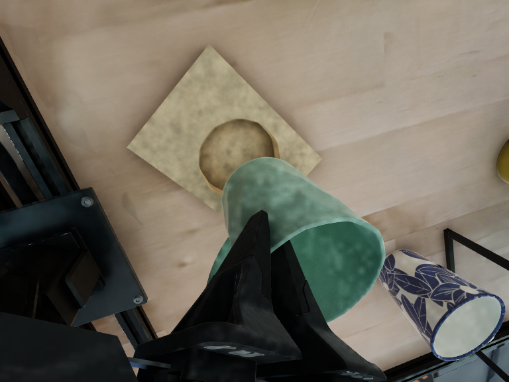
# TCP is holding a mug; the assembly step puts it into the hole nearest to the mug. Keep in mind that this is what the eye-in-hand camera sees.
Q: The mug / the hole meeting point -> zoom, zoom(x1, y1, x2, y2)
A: zoom(120, 50, 400, 330)
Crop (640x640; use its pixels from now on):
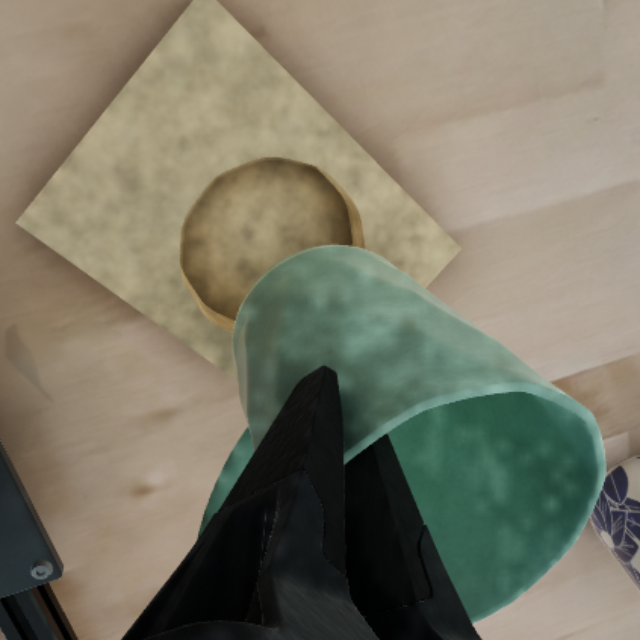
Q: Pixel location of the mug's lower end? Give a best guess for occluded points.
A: (322, 329)
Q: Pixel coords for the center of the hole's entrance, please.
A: (275, 254)
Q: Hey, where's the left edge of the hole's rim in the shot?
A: (178, 259)
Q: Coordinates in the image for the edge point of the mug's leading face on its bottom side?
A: (317, 402)
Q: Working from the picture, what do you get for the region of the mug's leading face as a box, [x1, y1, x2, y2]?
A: [233, 244, 405, 403]
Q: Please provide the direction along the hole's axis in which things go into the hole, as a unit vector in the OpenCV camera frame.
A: [-0.22, -0.34, 0.91]
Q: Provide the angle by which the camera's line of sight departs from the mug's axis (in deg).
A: 35.1
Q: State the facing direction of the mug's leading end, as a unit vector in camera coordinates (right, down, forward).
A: [-0.29, -0.48, 0.83]
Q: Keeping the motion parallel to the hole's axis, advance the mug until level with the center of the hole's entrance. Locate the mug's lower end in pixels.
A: (310, 311)
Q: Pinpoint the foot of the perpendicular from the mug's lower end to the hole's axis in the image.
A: (284, 267)
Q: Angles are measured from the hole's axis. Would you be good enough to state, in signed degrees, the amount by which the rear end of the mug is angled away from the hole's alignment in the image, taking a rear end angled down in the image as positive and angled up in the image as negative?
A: +8.9°
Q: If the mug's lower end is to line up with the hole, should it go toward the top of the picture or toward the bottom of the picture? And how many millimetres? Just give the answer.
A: 24.6 mm up
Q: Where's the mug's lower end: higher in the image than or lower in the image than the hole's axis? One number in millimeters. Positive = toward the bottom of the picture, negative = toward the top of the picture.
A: 24.6
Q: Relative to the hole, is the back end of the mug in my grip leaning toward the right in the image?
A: Yes
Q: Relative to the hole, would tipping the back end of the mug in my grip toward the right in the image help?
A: No
